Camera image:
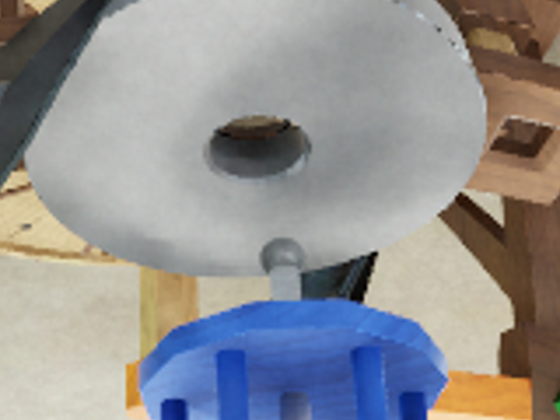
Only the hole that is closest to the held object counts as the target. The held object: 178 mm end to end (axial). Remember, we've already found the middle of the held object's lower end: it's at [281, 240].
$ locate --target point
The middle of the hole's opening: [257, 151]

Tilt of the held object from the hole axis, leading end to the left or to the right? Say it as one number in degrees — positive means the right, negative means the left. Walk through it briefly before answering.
Leading end at [281, 240]
20 mm back along its center line: [289, 334]
If it were straight, that would be at [292, 328]
The difference has a component of 4.0 px to the left
At about 6.06 px/mm, that's 4.0 / 6.06 = 0.7 mm
Its tail end leans asin(0.7 / 20) = 2° that way, so its leading end points to the right
Answer: +2
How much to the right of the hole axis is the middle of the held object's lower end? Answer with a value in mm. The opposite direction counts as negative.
+2.2
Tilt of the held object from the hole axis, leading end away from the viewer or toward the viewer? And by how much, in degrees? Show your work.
If it were straight, the held object would be seen about 50° from end-on
It's seen about 56° from end-on
Its tail end leans 56 - 50 = 6° away from the viewer, so its leading end points toward the viewer
Answer: 6° toward
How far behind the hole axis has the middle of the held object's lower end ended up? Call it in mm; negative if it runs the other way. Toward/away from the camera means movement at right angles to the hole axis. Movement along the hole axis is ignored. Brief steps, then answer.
Leading end at [281, 240], hole at [257, 151]
Gap along the axis ≈ 15.0 mm
Pushed straight in, it lands at [274, 183]
Its miss has a component of 33.9 px away from the viewer
Scale that way ≈ 3.61 px/mm
Offset = 33.9 / 3.61 = 9.4 mm
Answer: +9.4
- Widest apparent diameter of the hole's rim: 101 px
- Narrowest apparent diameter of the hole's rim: 65 px
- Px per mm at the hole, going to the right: 5.8
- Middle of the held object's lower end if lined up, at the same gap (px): [264, 208]
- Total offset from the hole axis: 9.6 mm
